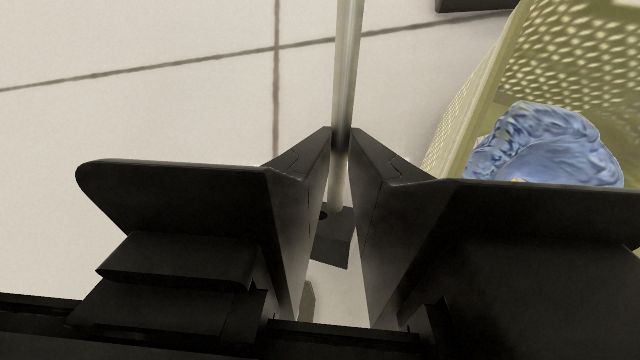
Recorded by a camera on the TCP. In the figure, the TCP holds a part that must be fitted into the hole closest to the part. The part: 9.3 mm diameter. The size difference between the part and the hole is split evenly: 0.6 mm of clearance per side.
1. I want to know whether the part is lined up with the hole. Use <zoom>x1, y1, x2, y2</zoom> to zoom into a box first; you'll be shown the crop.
<zoom>270, 140, 370, 240</zoom>
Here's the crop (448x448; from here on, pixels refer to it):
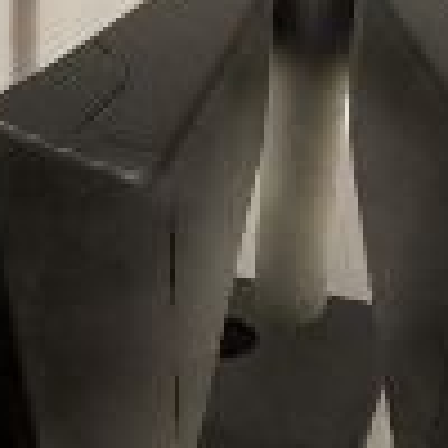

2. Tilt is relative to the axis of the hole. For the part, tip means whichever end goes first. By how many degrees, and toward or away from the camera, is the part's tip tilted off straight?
9.6 degrees, away from the camera.

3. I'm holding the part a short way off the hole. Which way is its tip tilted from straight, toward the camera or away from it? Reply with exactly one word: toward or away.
away

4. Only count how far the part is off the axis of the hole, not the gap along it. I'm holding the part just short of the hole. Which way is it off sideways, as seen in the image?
Right.

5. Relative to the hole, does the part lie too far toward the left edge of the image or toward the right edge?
It lies too far toward the right edge.

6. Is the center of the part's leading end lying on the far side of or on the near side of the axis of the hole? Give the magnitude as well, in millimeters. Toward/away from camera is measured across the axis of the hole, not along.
near side, 0.2 mm

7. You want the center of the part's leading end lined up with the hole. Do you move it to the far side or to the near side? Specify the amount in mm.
far side, 0.2 mm

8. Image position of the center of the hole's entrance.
(219, 336)

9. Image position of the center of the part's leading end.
(288, 306)

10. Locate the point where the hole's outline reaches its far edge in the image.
(222, 316)

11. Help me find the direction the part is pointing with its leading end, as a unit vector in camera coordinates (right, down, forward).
[-0.02, 0.85, 0.53]

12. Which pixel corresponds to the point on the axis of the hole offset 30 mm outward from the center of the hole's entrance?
(227, 126)

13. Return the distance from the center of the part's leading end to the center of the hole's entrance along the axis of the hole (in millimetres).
5.4 mm

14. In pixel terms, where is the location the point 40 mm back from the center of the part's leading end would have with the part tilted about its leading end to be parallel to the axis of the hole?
(310, 5)

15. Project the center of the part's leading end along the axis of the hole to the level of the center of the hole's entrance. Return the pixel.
(286, 341)

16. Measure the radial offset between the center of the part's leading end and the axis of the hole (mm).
9.0 mm
